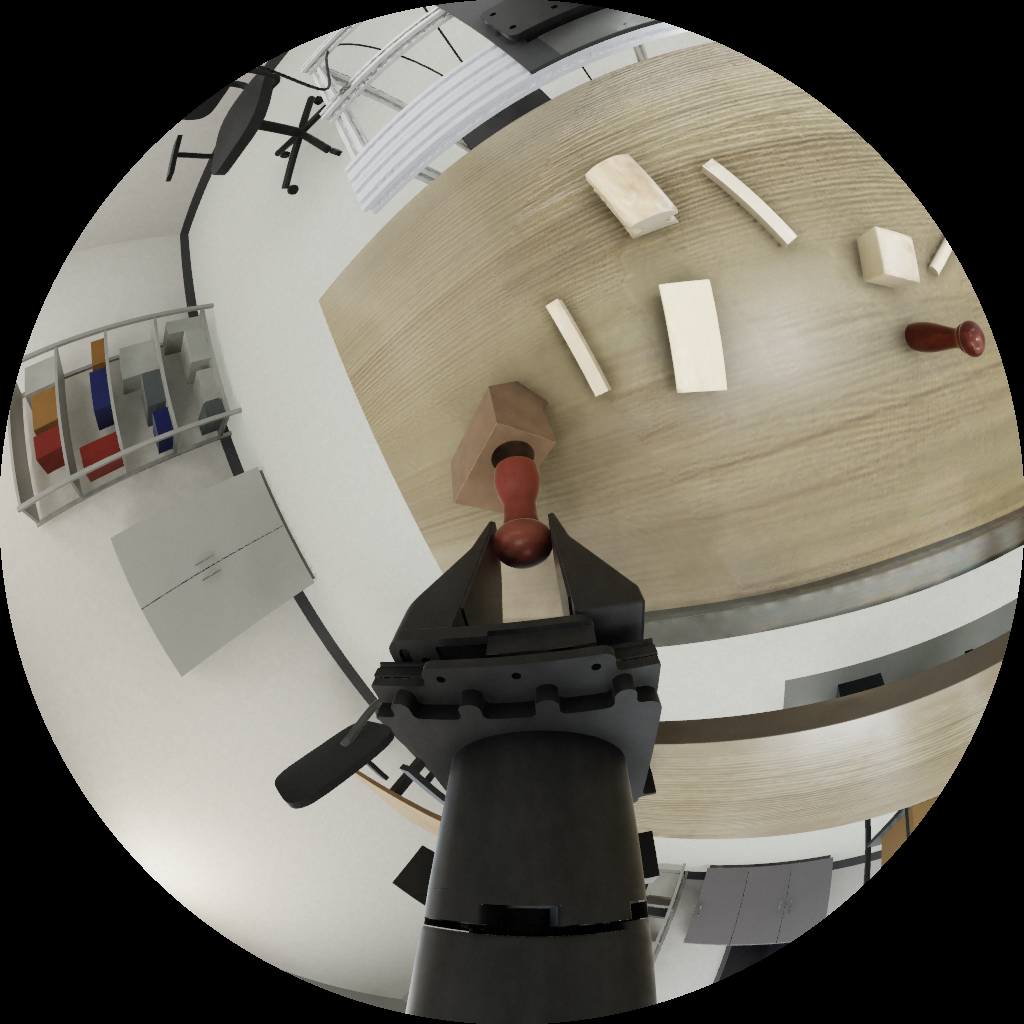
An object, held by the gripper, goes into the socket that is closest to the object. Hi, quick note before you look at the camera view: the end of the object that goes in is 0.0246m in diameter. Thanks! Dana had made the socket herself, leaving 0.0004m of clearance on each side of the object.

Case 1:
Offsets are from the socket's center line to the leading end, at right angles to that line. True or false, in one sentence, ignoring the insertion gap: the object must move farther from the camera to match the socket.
True, it must move farther from the camera.

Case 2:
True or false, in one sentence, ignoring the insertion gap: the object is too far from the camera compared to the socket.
False, it is not too far from the camera.

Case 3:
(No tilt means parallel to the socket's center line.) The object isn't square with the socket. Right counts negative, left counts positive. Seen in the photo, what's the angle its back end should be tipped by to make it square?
-6°

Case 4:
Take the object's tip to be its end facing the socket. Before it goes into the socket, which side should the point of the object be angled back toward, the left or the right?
It should be angled back toward the left.

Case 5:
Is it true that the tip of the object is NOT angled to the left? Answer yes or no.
yes
